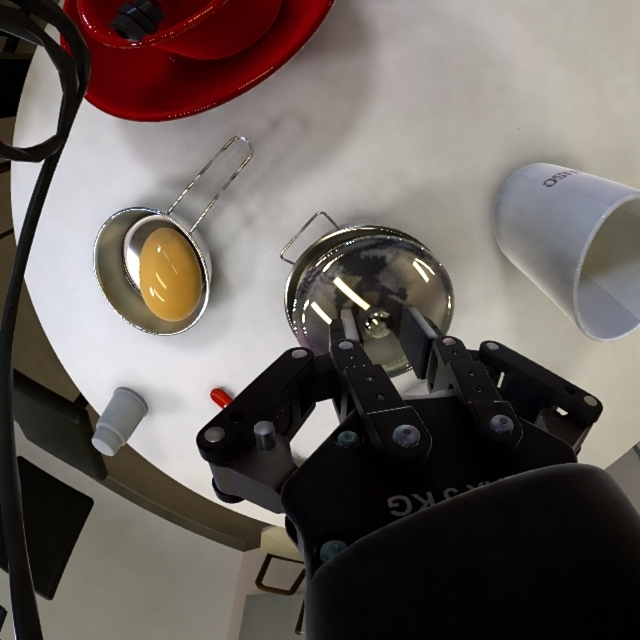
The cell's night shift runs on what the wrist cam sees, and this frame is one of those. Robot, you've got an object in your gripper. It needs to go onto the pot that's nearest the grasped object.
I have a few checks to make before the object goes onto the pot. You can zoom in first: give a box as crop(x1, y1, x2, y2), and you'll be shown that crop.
crop(250, 110, 540, 400)
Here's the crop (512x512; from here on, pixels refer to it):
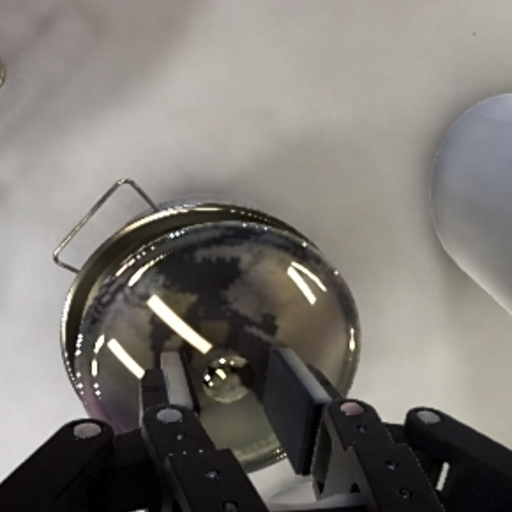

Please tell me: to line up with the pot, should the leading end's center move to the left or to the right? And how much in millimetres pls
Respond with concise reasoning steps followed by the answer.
Leading end at (223, 364), pot at (207, 346)
Gap along the axis ≈ 14.3 mm
Pushed straight on, it lands at (219, 342)
Its miss has a component of 13.0 px to the right
Scale that way ≈ 2.99 px/mm
Offset = 13.0 / 2.99 = 4.3 mm
=> 4.3 mm left

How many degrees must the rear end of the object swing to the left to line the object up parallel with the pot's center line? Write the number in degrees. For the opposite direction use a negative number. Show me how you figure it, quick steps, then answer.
Leading end at (223, 364)
10 mm back along its center line: (229, 381)
If it were straight, that would be at (225, 381)
The difference has a component of 3.7 px to the right
At about 3.36 px/mm, that's 3.7 / 3.36 = 1.1 mm
Its rear end leans asin(1.1 / 10) = 6° that way, so its leading end points to the left
=> 6

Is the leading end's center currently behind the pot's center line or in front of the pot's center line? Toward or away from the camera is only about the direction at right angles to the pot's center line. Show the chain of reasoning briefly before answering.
Leading end at (223, 364), pot at (207, 346)
Gap along the axis ≈ 14.3 mm
Pushed straight on, it lands at (219, 342)
Its miss has a component of 2.8 px toward the viewer
Scale that way ≈ 2.62 px/mm
Offset = 2.8 / 2.62 = 1.1 mm
=> In front

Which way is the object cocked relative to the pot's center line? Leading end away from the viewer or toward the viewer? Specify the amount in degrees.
0°

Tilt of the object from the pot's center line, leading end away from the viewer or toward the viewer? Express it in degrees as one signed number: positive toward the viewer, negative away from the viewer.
0
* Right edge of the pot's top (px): (351, 328)
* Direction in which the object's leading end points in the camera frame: [-0.04, -0.50, 0.87]
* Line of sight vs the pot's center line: 29°
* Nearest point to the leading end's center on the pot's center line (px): (209, 369)
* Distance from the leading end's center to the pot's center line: 4.5 mm
